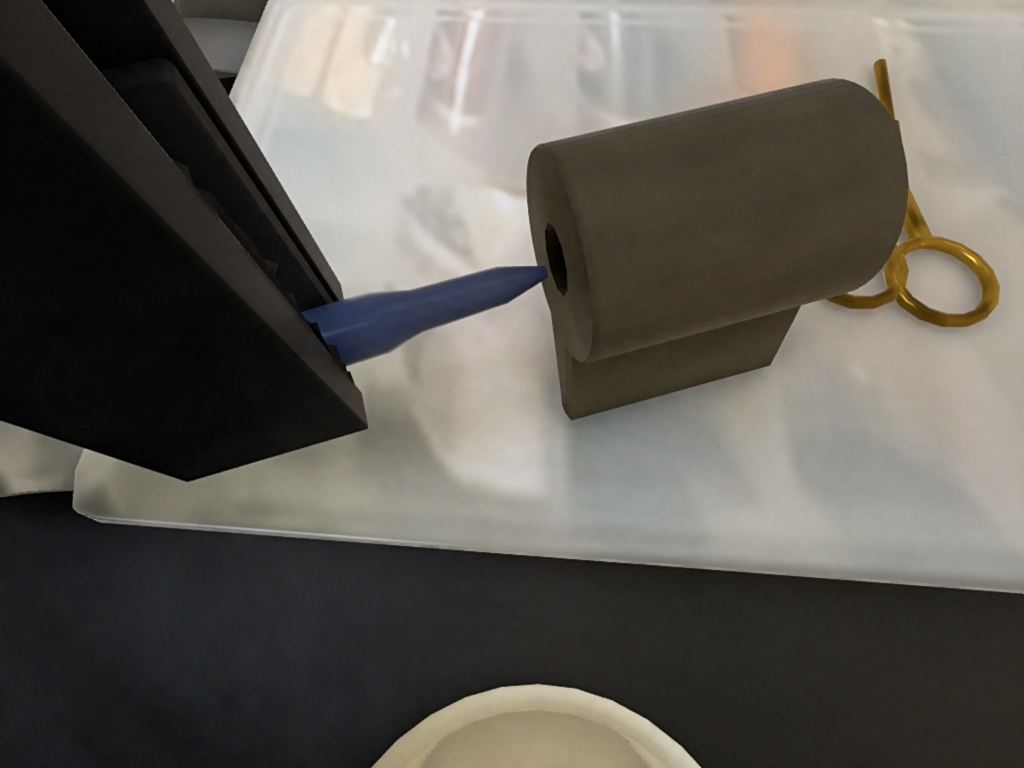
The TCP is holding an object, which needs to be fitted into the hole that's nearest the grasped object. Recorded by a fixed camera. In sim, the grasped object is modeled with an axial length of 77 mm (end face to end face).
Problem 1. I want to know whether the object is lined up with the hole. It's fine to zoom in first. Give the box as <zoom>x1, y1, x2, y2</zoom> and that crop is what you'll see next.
<zoom>250, 130, 590, 470</zoom>
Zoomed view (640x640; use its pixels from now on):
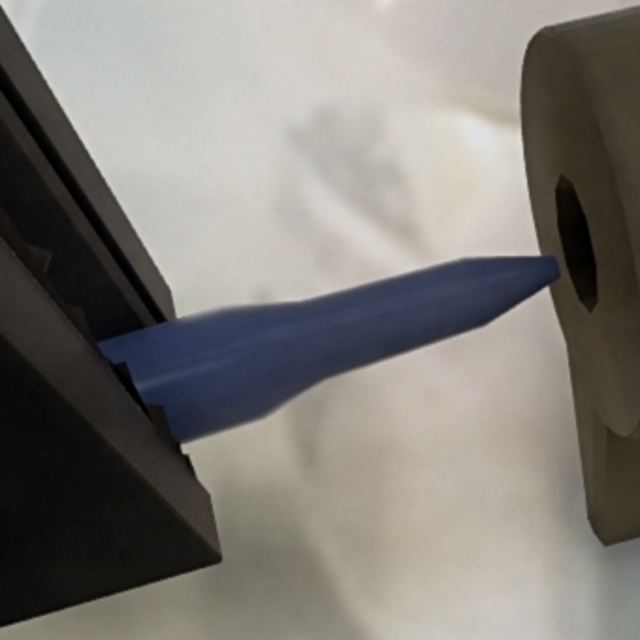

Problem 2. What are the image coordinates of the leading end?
(557, 266)

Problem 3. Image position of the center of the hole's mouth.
(575, 244)

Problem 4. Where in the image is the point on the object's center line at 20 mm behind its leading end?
(328, 336)

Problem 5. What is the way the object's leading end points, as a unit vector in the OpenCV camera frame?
[0.95, -0.30, 0.03]

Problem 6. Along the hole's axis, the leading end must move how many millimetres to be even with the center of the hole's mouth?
3.2 mm

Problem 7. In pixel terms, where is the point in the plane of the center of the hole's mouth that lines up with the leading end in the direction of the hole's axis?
(593, 257)

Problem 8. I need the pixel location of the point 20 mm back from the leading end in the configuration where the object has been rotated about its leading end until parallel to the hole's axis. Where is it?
(323, 325)

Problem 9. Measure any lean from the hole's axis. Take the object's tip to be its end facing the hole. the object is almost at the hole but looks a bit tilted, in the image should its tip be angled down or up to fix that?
its tip should be angled down.

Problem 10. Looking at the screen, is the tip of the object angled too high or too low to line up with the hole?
Too high

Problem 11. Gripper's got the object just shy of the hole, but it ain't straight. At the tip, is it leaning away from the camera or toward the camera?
Toward

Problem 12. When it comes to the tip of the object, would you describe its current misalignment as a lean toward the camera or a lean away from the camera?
Toward

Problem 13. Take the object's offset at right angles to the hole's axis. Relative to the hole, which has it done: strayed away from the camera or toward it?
toward

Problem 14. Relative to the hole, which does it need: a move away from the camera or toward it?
away
